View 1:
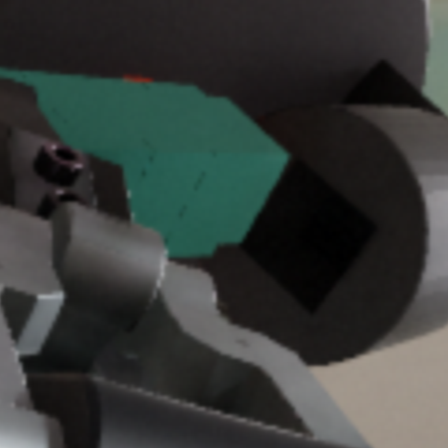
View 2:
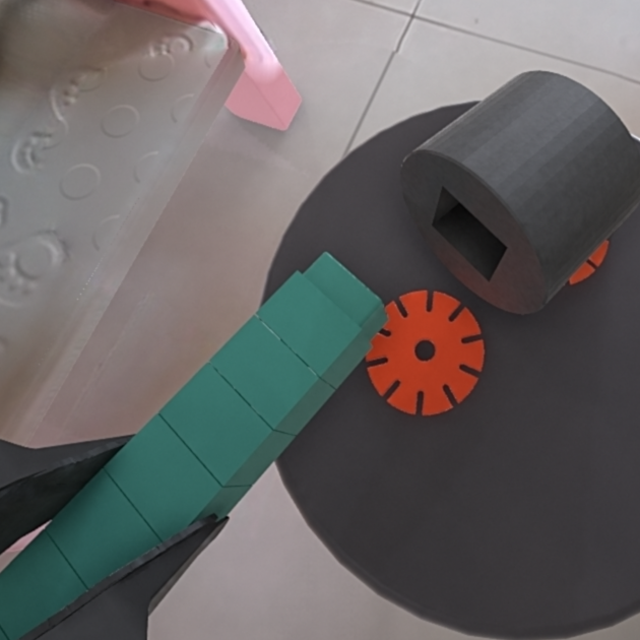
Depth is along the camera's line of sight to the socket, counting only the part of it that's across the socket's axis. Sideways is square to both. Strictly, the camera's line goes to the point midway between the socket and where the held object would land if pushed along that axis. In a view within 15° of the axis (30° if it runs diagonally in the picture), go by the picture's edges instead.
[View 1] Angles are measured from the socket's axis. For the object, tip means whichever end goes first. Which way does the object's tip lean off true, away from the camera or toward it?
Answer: Toward
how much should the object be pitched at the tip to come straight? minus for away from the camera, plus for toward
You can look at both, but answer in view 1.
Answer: -11°
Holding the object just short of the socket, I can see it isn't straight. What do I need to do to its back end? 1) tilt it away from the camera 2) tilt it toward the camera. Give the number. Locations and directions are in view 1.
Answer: 2
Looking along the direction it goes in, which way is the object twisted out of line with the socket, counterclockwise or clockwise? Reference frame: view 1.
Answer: It's twisted 3° counterclockwise out of line.
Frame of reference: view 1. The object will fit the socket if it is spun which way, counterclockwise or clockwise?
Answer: clockwise
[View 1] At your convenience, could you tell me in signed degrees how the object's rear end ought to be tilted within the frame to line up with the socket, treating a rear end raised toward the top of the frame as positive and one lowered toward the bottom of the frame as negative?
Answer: -2°
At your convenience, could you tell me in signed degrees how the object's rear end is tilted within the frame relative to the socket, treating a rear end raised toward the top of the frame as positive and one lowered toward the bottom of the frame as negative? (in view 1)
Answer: +2°
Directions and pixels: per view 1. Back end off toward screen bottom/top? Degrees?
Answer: Toward screen top, 2°
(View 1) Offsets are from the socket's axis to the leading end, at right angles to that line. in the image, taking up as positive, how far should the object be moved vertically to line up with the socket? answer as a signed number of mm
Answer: -13.0 mm
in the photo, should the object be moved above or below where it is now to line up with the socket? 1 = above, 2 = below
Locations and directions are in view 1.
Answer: 2
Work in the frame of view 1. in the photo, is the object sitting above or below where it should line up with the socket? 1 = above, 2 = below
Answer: 1
